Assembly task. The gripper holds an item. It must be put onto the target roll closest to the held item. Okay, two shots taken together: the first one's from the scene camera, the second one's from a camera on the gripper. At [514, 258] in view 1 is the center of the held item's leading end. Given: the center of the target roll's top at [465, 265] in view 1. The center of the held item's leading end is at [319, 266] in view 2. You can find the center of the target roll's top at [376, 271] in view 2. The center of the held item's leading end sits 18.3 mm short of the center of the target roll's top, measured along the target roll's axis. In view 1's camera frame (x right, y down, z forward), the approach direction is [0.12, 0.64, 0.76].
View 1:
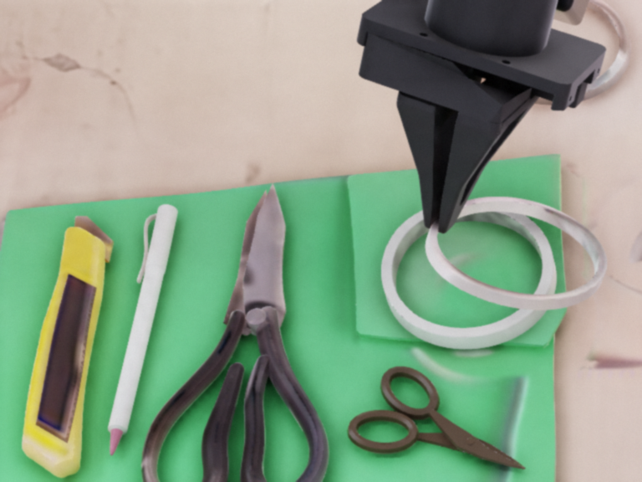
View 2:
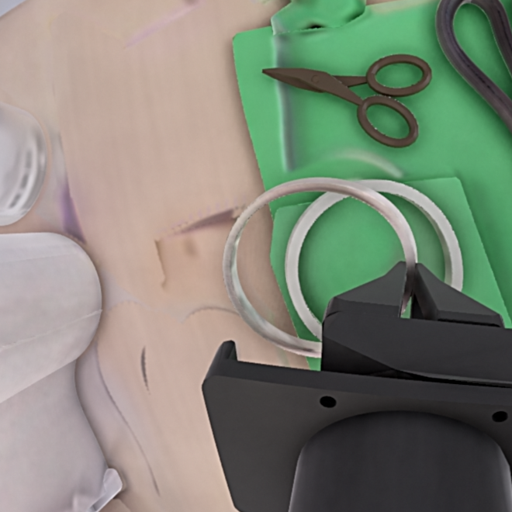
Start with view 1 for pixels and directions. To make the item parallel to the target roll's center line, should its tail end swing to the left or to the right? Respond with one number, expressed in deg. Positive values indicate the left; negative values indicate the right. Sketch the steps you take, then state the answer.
Leading end at [514, 258]
10 mm back along its center line: [518, 242]
If it were straight, that would be at [513, 245]
The difference has a component of 5.5 px to the right
At about 2.11 px/mm, that's 5.5 / 2.11 = 2.6 mm
Its tail end leans asin(2.6 / 10) = 15° that way, so its leading end points to the left
Answer: +15
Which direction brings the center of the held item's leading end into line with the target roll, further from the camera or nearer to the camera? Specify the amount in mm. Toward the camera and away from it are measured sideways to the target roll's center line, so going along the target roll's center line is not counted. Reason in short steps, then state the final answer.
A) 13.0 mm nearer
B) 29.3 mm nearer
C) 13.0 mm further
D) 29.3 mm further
Leading end at [514, 258], target roll at [465, 265]
Gap along the axis ≈ 18.3 mm
Pushed straight on, it lands at [515, 282]
Its miss has a component of 20.6 px nearer to the camera
Scale that way ≈ 1.59 px/mm
Offset = 20.6 / 1.59 = 13.0 mm
Answer: C
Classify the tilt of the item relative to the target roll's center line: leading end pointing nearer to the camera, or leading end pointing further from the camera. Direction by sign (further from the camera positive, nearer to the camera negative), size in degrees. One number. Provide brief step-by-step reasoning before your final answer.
Leading end at [514, 258]
10 mm back along its center line: [518, 242]
If it were straight, that would be at [513, 245]
The difference has a component of 3.8 px further from the camera
At about 1.62 px/mm, that's 3.8 / 1.62 = 2.3 mm
Its tail end leans asin(2.3 / 10) = 13° that way, so its leading end points nearer to the camera
Answer: -13
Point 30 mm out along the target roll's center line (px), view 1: [461, 226]
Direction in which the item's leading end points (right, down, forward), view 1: [-0.15, 0.80, 0.58]
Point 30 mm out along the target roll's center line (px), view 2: [382, 277]
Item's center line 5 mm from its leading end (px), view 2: [317, 271]
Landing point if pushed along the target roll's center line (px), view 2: [320, 263]
